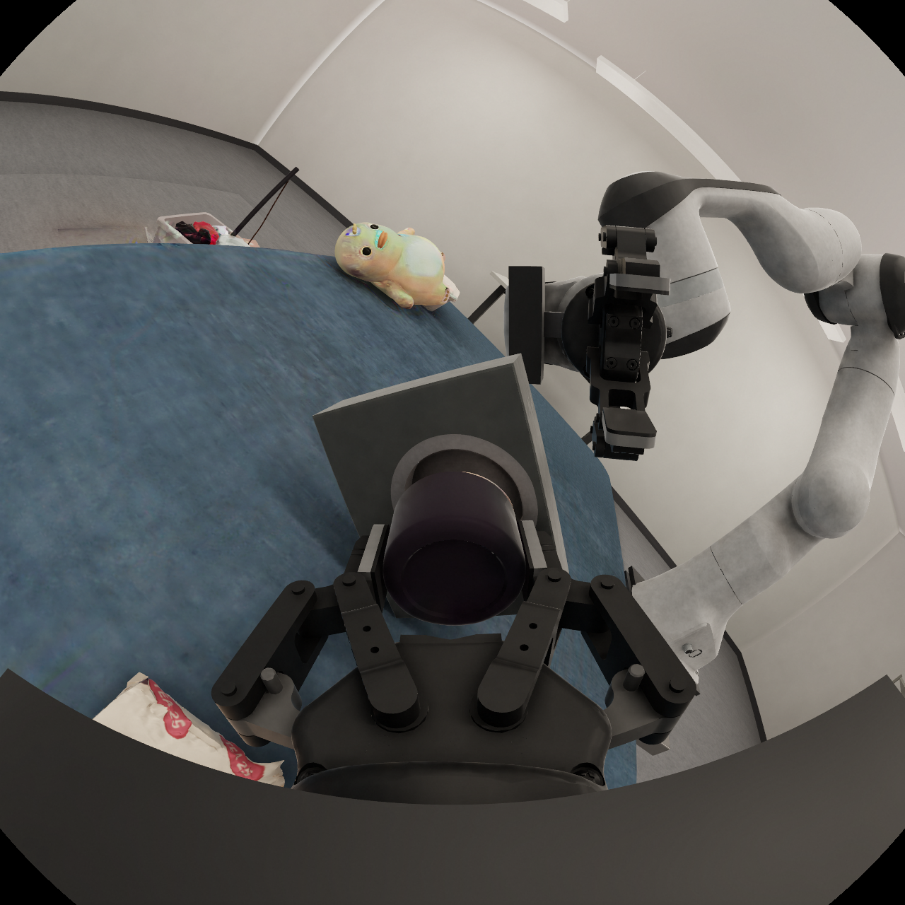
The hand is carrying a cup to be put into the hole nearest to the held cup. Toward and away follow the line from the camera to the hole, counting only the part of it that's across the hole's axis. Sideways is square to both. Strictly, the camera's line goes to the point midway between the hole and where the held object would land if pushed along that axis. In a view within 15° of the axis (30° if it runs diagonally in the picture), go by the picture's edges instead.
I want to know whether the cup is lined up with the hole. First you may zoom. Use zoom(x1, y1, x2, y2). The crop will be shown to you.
zoom(350, 370, 570, 590)
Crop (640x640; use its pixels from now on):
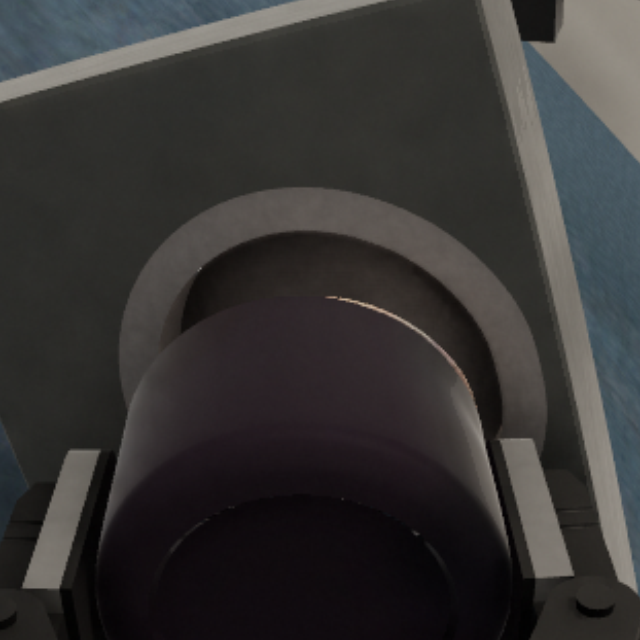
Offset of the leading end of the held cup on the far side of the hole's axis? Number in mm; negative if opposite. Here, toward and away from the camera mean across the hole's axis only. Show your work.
Leading end at [306, 450], hole at [325, 397]
Gap along the axis ≈ 10.7 mm
Pushed straight in, it lands at [322, 418]
Its miss has a component of 20.1 px to the far side
Scale that way ≈ 4.93 px/mm
Offset = 20.1 / 4.93 = 4.1 mm
Answer: 4.1
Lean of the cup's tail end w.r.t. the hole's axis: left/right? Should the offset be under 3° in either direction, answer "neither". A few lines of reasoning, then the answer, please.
Leading end at [306, 450]
30 mm back along its center line: [305, 562]
If it were straight, that would be at [252, 556]
The difference has a component of 49.5 px right
At about 7.02 px/mm, that's 49.5 / 7.02 = 7.1 mm
Its tail end leans asin(7.1 / 30) = 14° that way, so its leading end points left
Answer: right
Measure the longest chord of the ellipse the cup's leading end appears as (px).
346 px
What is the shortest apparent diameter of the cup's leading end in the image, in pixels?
292 px
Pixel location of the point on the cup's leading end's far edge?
[244, 577]
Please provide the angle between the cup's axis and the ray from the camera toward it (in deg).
32°
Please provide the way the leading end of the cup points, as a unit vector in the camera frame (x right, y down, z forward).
[0.01, -0.38, 0.93]
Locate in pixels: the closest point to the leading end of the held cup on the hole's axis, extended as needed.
[309, 428]
